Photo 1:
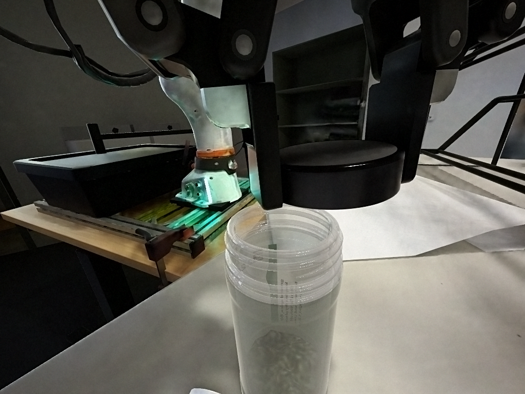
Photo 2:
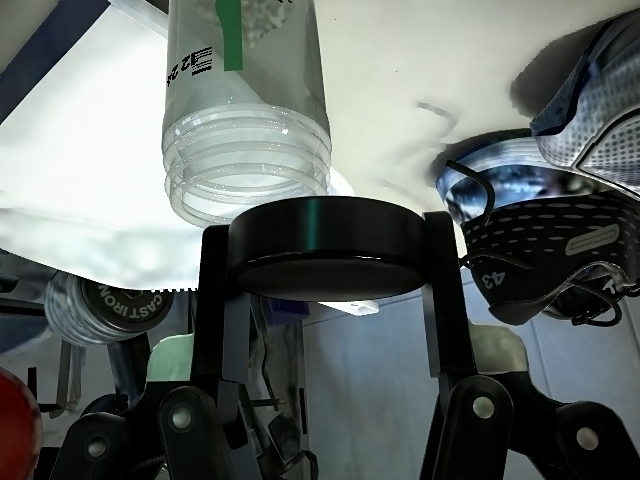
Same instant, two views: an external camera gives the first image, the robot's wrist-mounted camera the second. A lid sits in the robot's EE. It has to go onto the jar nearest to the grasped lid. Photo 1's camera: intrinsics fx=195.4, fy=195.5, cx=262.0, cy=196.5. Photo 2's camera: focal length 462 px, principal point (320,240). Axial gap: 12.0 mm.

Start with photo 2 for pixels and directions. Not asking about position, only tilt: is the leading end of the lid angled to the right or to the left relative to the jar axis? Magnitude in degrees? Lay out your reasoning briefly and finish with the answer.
Leading end at (327,234)
10 mm back along its center line: (328,272)
If it were straight, that would be at (331,271)
The difference has a component of 3.2 px to the left
At about 3.99 px/mm, that's 3.2 / 3.99 = 0.8 mm
Its tail end leans asin(0.8 / 10) = 5° that way, so its leading end points to the right
=> 5° right
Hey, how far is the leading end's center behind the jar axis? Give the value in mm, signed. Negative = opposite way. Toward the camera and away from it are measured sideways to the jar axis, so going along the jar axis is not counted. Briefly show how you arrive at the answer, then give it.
Photo 2: leading end at (327,234), jar at (250,207)
Photo 1: leading end at (326,182), jar at (281,220)
Let g be the gap along the axis, d the offset away from photo 2's camera, and s the offset to the right in photo 2
s ≈ 20.0 mm
In photo 2 it looks 7.3 mm out along the axis: 0.91 g + 0.41 d - 0.03 s = 7.3
In photo 1 it looks 15.5 mm out along the axis: 0.89 g - 0.46 d + 0.08 s = 15.5
Solving: g = 11.9 mm, d = -7.2 mm
=> -7.2
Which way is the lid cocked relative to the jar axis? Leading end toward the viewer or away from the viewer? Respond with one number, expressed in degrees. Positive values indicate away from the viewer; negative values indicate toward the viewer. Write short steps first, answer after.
If it were straight, the lid would be seen about 70° from end-on
It's seen about 71° from end-on
Its tail end leans 71 - 70 = 1° away from the viewer, so its leading end points toward the viewer
=> -1
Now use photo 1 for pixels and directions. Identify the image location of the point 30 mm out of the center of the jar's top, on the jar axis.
(280,140)
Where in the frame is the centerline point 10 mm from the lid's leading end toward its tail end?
(326,158)
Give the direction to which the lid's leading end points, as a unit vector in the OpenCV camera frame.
[0.12, 0.92, 0.38]
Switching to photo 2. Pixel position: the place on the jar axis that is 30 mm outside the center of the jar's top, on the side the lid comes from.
(254,315)
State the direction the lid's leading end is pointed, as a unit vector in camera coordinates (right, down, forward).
[0.00, -0.95, 0.32]
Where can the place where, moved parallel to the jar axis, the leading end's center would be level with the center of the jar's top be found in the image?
(324,192)
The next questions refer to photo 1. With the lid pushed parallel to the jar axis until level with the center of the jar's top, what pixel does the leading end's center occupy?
(324,208)
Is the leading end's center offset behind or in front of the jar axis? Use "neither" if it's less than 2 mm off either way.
behind
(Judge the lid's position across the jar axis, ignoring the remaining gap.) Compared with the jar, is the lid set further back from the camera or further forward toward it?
Further back
